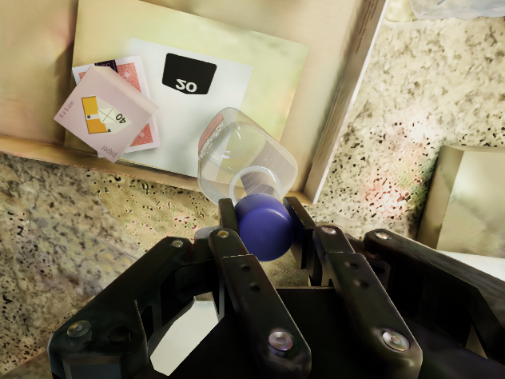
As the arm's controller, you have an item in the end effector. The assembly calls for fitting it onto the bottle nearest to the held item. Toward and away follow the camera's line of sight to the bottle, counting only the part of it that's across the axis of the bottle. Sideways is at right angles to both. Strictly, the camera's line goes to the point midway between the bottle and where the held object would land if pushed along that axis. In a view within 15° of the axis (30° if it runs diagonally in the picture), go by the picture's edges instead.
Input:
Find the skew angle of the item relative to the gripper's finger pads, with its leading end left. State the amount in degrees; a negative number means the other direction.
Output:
0
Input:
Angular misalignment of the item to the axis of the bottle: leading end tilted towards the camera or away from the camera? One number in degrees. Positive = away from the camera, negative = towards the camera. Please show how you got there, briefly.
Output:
Leading end at (257, 217)
20 mm back along its center line: (264, 234)
If it were straight, that would be at (265, 236)
The difference has a component of 1.6 px towards the camera
At about 1.85 px/mm, that's 1.6 / 1.85 = 0.9 mm
Its tail end leans asin(0.9 / 20) = 3° that way, so its leading end points away from the camera
Final answer: 3
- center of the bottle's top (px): (260, 203)
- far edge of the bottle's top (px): (267, 219)
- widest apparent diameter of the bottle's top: 41 px
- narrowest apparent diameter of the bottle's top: 37 px
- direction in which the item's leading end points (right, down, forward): [-0.01, -0.27, 0.96]
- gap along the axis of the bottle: 11.2 mm
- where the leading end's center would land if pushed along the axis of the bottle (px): (254, 208)
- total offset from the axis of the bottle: 4.9 mm
